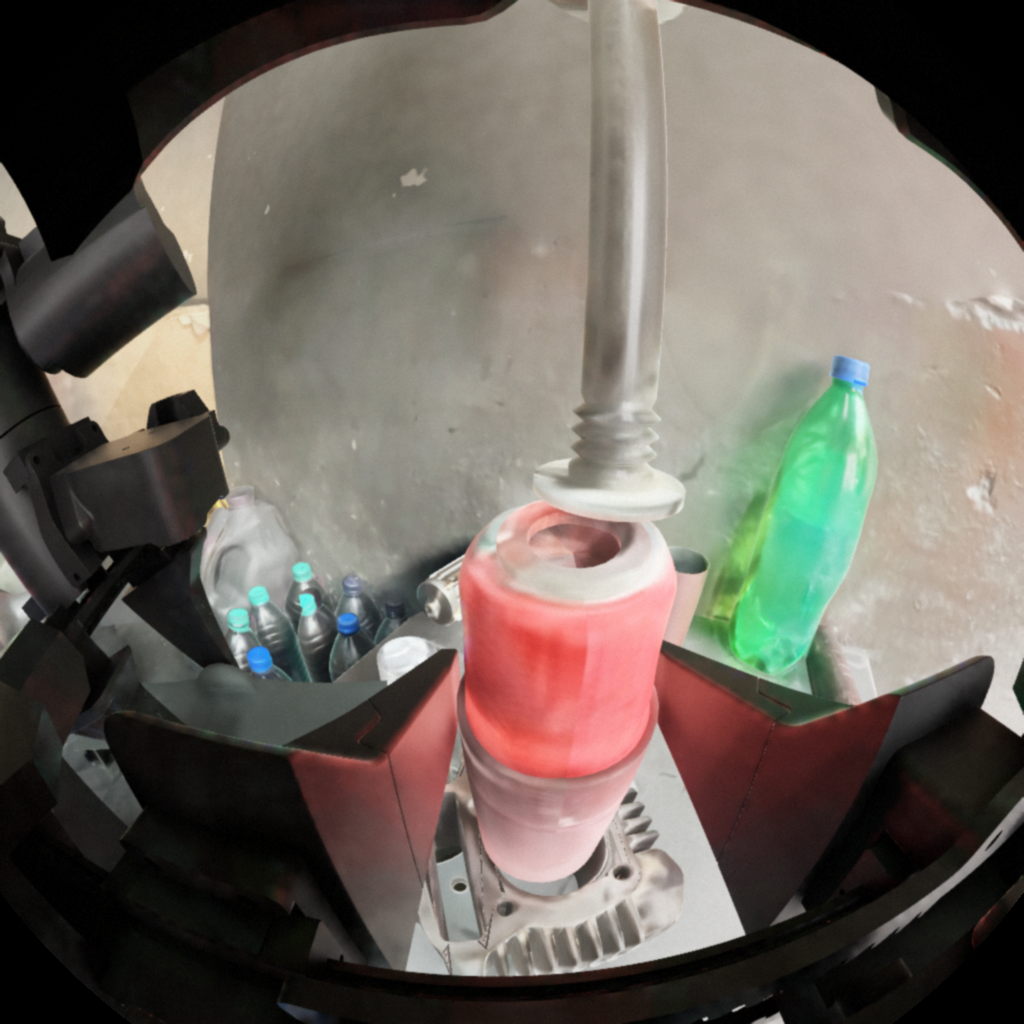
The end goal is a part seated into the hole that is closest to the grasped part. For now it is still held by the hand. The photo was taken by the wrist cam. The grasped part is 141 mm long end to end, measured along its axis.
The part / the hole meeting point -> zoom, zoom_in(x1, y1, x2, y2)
zoom_in(270, 420, 820, 970)
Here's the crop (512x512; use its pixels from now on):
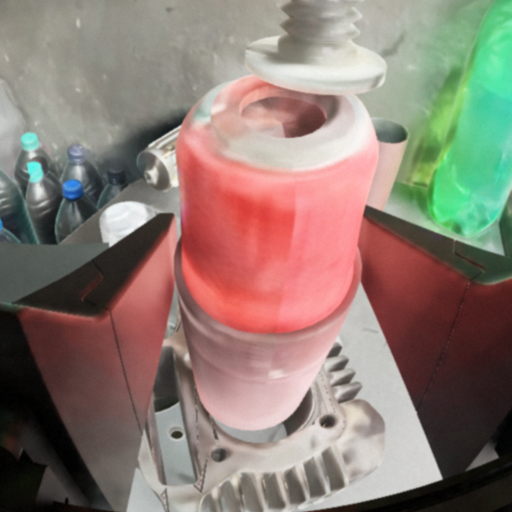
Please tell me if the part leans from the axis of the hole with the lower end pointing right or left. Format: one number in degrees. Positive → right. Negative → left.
+1
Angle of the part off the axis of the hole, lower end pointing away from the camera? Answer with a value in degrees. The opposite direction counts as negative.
+6
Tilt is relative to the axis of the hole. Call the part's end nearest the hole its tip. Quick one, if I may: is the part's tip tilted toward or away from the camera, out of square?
Away
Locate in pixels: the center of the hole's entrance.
[260, 397]
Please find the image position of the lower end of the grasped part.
[251, 381]
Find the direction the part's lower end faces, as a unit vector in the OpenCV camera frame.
[0.00, 0.87, 0.50]
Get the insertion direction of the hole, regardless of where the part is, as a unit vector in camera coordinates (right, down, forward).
[-0.04, 0.91, 0.41]
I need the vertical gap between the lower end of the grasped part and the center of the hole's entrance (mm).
18.1
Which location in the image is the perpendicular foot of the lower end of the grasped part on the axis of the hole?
[264, 382]
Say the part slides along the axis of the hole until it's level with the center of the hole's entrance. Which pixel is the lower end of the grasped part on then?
[247, 396]
